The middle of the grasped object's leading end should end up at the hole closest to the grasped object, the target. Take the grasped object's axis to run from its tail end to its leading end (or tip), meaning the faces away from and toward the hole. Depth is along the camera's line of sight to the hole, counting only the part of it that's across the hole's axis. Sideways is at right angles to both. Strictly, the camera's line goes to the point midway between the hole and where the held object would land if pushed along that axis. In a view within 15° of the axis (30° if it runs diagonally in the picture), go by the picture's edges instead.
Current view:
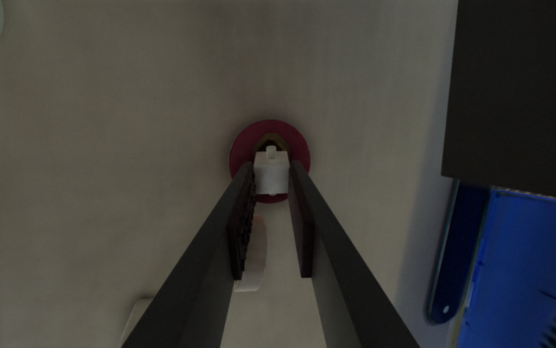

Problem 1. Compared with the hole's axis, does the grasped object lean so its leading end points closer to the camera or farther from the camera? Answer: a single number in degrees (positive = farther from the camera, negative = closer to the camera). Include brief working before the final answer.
Leading end at (272, 164)
10 mm back along its center line: (272, 173)
If it were straight, that would be at (276, 166)
The difference has a component of 1.3 px closer to the camera
At about 1.81 px/mm, that's 1.3 / 1.81 = 0.7 mm
Its tail end leans asin(0.7 / 10) = 4° that way, so its leading end points farther from the camera
Answer: +4
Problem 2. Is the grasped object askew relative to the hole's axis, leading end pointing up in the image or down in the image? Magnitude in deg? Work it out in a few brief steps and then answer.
Leading end at (272, 164)
10 mm back along its center line: (272, 173)
If it were straight, that would be at (276, 166)
The difference has a component of 8.0 px down in the image
At about 1.9 px/mm, that's 8.0 / 1.9 = 4.2 mm
Its tail end leans asin(4.2 / 10) = 25° that way, so its leading end points up in the image
Answer: up, 25°
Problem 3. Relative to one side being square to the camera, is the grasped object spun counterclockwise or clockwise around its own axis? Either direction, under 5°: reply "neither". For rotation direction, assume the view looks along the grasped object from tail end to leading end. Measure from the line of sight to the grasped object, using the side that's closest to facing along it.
neither
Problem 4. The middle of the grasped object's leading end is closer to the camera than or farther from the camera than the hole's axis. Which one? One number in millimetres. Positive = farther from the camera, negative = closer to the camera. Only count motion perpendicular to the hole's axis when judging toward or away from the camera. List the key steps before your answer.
Leading end at (272, 164), hole at (272, 163)
Gap along the axis ≈ 6.9 mm
Pushed straight in, it lands at (269, 163)
Its miss has a component of 3.3 px closer to the camera
Scale that way ≈ 1.57 px/mm
Offset = 3.3 / 1.57 = 2.1 mm
Answer: -2.1
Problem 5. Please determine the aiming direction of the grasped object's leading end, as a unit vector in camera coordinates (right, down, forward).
[-0.03, -0.51, 0.86]
